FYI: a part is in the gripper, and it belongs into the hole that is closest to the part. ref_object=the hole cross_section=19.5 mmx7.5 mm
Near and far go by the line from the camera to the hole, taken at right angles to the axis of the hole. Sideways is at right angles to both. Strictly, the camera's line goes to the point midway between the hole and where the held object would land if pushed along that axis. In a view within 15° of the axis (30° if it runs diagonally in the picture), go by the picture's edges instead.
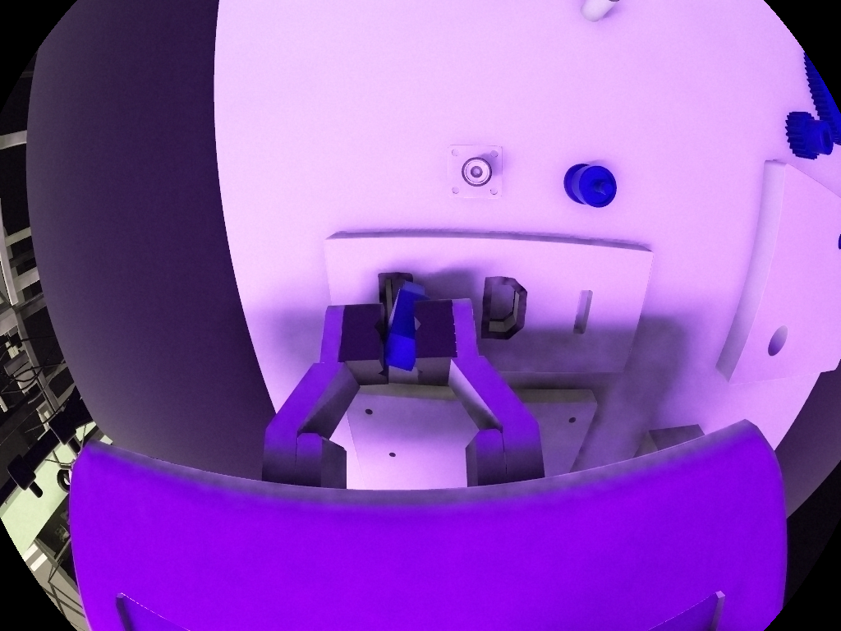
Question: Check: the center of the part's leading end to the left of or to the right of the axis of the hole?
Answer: right

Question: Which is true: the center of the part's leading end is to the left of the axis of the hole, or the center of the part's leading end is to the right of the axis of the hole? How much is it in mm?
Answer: 3 mm right

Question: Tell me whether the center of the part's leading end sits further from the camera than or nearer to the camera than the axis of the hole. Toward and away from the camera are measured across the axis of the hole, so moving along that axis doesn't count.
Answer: nearer

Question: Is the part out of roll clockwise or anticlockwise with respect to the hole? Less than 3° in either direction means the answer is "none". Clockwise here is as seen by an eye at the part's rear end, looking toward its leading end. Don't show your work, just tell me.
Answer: clockwise

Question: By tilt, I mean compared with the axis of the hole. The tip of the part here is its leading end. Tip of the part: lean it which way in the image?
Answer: Right

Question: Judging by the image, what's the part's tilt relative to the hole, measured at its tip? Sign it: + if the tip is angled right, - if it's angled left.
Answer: -7°

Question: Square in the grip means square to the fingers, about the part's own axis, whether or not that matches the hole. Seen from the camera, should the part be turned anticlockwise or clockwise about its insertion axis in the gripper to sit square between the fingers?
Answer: Anticlockwise

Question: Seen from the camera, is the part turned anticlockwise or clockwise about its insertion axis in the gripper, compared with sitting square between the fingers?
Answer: Clockwise

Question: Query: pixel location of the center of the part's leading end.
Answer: (405, 308)

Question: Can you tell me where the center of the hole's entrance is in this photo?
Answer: (396, 305)

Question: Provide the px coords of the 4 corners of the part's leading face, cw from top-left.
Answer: (405, 280), (423, 286), (406, 333), (388, 328)

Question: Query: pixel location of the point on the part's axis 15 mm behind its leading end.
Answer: (403, 330)

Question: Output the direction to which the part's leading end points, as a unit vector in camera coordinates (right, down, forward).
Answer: [0.00, -0.45, 0.89]

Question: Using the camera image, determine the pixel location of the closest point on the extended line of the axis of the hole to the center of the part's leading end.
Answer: (394, 310)

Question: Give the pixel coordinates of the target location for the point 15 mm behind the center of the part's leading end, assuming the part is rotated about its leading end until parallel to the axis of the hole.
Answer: (396, 329)

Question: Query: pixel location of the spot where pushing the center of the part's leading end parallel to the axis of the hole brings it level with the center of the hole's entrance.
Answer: (407, 303)
